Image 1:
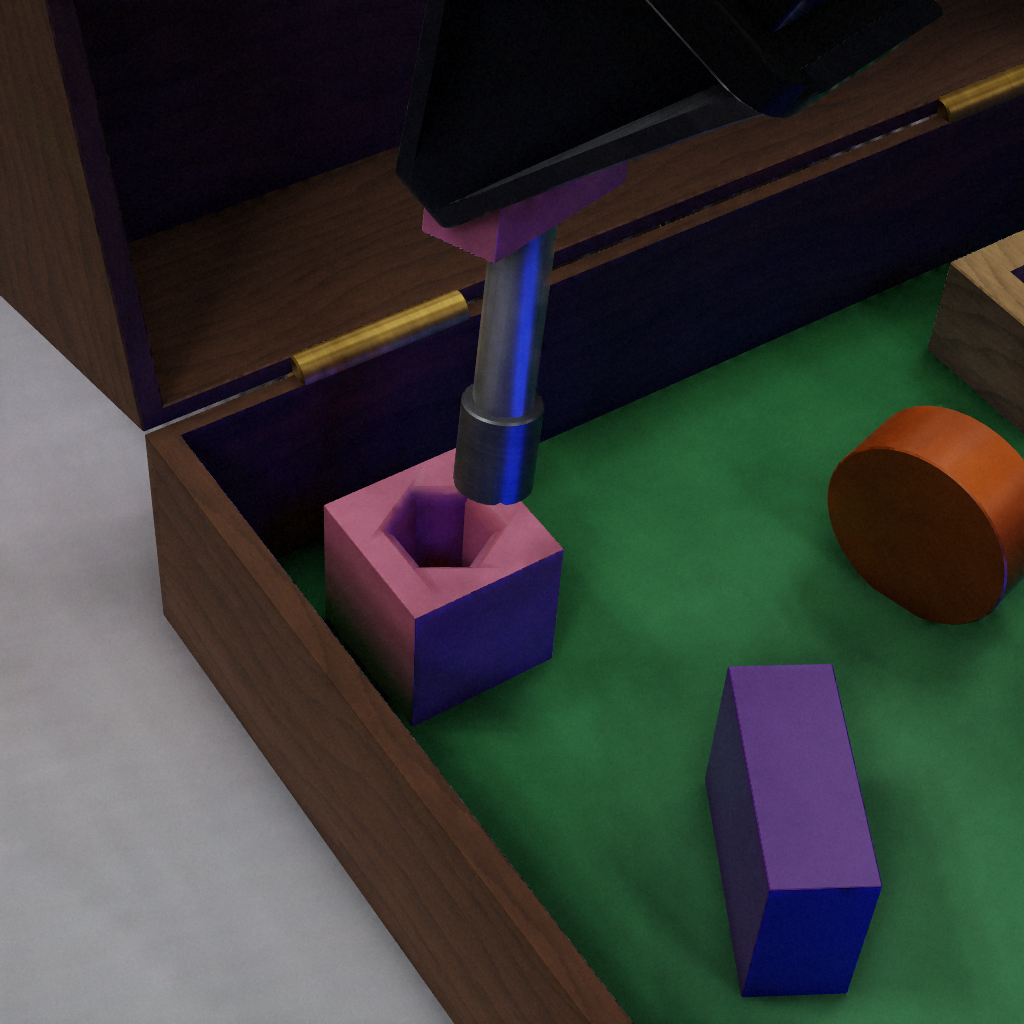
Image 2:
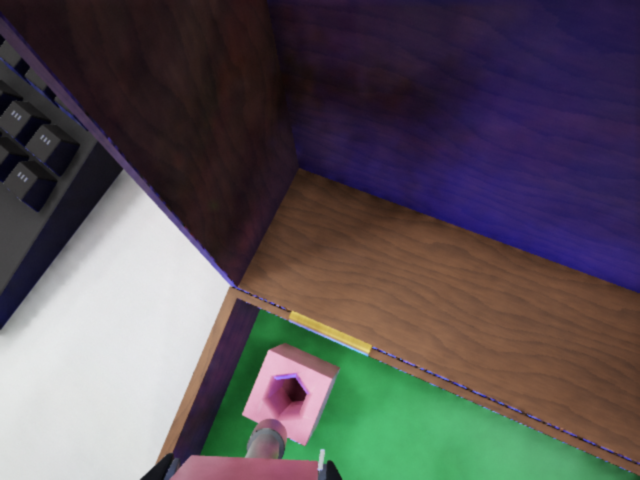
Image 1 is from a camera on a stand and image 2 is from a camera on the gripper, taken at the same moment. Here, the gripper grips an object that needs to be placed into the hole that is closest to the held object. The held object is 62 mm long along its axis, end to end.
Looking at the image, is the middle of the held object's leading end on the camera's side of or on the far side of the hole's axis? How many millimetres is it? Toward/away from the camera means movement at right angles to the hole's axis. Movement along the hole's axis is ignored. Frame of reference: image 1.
camera's side, 6.2 mm
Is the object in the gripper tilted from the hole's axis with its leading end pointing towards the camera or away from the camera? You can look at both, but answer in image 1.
towards
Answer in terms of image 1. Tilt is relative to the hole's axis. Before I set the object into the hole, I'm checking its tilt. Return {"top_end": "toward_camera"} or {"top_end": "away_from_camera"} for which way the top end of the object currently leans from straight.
{"top_end": "away_from_camera"}
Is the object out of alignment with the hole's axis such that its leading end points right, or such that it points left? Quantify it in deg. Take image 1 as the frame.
left, 3°
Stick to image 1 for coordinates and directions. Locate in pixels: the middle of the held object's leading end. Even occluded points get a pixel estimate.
[493, 482]
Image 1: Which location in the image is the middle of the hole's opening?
[443, 526]
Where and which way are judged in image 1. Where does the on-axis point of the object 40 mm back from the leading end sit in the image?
[523, 234]
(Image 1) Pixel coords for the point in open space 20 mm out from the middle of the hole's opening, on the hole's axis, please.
[447, 431]
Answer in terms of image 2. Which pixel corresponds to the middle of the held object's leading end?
[269, 436]
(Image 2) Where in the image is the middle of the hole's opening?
[286, 397]
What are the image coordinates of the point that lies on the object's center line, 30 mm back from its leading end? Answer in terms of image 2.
[259, 465]
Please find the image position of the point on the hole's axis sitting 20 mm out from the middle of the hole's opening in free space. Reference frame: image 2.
[272, 411]
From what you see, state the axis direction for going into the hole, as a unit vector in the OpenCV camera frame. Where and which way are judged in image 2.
[0.16, 0.12, 0.98]
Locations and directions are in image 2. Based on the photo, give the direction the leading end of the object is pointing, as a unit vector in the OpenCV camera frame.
[-0.02, 0.18, 0.98]
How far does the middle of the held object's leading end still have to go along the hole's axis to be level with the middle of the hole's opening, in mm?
16.5 mm
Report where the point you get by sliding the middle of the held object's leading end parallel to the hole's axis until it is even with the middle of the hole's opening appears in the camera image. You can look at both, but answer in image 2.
[281, 422]
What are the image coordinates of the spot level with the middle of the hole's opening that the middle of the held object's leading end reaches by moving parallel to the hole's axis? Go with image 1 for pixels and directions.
[487, 560]
